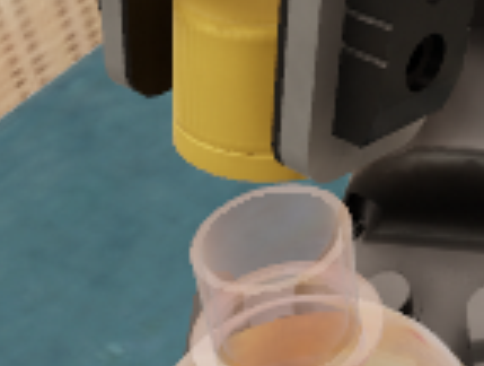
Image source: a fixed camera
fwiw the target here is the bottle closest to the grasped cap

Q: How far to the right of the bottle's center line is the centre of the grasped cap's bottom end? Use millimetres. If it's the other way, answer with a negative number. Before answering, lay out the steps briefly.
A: Bottom at (277, 128), bottle at (268, 236)
Gap along the axis ≈ 16.7 mm
Pushed straight on, it lands at (292, 221)
Its miss has a component of 25.4 px right
Scale that way ≈ 6.55 px/mm
Offset = 25.4 / 6.55 = 3.9 mm
=> 3.9
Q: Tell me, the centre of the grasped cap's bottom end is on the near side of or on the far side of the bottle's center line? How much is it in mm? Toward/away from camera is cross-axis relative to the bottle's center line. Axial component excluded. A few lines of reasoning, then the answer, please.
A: Bottom at (277, 128), bottle at (268, 236)
Gap along the axis ≈ 16.7 mm
Pushed straight on, it lands at (292, 221)
Its miss has a component of 9.3 px to the far side
Scale that way ≈ 4.02 px/mm
Offset = 9.3 / 4.02 = 2.3 mm
=> 2.3 mm to the far side
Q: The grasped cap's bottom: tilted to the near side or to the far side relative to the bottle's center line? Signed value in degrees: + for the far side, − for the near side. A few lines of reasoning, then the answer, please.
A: If it were straight, the grasped cap would be seen about 57° from end-on
It's seen about 64° from end-on
Its tail end leans 64 - 57 = 7° to the far side, so its bottom points to the near side
=> -7
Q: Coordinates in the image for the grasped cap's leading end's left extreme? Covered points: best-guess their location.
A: (173, 138)
